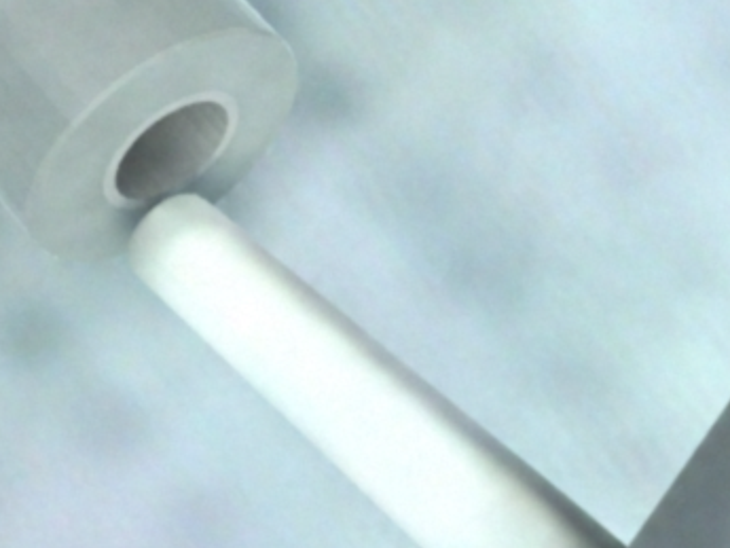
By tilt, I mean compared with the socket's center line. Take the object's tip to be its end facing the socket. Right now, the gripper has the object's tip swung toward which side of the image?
Left
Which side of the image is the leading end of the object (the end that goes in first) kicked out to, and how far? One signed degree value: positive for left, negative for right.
7.0°
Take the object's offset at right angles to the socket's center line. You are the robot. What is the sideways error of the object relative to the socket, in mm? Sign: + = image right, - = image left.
-6 mm
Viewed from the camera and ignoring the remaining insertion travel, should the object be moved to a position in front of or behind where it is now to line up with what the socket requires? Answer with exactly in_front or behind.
in_front
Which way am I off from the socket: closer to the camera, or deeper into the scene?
Deeper into the scene.
